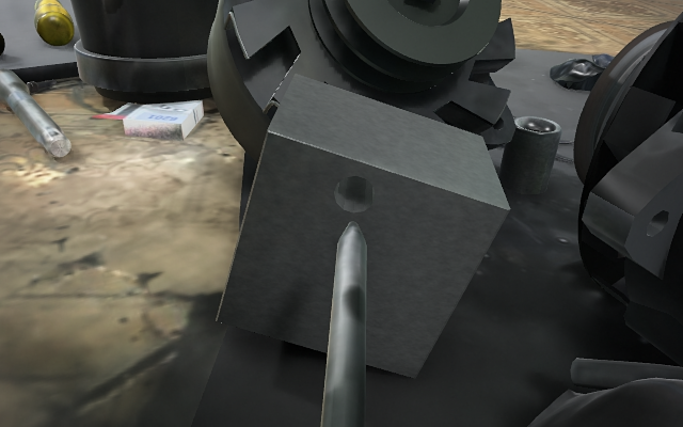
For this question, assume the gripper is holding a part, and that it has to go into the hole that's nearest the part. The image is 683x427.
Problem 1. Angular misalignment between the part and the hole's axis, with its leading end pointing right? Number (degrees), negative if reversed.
-1
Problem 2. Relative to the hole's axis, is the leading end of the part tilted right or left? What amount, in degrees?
1° left
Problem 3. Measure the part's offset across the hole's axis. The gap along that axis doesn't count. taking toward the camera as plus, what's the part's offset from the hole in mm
+4.8 mm
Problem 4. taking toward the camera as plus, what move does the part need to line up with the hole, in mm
-4.8 mm
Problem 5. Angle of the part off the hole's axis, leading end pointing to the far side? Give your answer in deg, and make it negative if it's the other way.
1
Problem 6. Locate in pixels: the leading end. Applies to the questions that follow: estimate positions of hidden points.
[353, 224]
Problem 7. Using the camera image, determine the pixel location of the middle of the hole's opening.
[354, 194]
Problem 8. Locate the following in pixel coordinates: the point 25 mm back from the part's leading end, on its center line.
[349, 290]
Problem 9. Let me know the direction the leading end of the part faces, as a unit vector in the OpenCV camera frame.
[0.04, -0.49, 0.87]
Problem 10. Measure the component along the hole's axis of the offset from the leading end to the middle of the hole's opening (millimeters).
23.6
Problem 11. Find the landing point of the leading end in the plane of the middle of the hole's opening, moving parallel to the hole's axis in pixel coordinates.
[357, 179]
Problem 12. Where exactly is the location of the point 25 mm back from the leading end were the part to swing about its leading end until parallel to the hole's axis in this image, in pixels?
[346, 292]
